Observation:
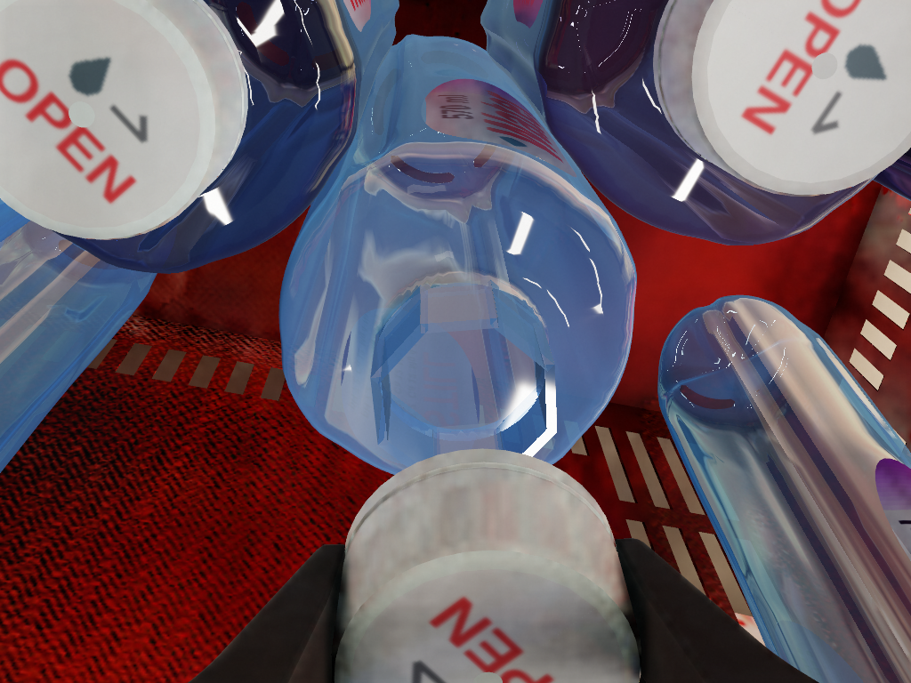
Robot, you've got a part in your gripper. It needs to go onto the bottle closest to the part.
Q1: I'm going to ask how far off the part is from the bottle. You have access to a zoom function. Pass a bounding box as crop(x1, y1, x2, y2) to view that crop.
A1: crop(170, 150, 690, 670)
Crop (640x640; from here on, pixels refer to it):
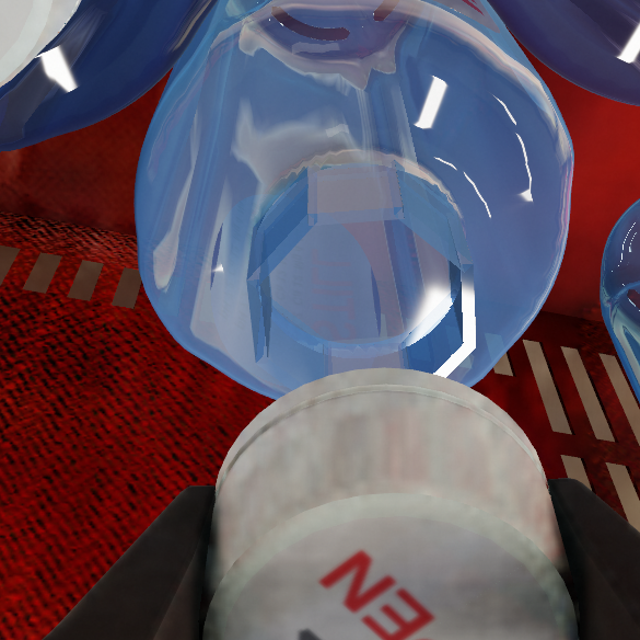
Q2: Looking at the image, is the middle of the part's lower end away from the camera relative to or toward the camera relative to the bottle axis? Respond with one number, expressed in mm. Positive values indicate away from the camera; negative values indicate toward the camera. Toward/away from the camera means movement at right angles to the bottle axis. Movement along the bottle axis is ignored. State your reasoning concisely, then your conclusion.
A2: Leading end at (380, 513), bottle at (362, 314)
Gap along the axis ≈ 23.7 mm
Pushed straight on, it lands at (369, 389)
Its miss has a component of 75.7 px away from the camera
Scale that way ≈ 7.88 px/mm
Offset = 75.7 / 7.88 = 9.6 mm
=> 9.6
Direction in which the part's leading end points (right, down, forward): [-0.02, -0.38, 0.92]
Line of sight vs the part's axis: 35 degrees
